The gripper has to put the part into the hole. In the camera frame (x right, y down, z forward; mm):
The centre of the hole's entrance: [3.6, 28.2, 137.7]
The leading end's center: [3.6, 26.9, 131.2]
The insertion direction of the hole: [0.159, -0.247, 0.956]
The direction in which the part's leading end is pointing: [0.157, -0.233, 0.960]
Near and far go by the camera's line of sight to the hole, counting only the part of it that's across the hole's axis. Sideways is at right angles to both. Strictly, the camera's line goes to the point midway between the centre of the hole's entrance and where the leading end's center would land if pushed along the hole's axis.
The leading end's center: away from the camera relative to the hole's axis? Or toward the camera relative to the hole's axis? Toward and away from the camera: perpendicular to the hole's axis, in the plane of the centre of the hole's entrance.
Toward
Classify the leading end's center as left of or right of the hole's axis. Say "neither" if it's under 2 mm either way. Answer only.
neither
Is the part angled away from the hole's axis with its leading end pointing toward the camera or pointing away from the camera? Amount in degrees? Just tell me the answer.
Away, 1°
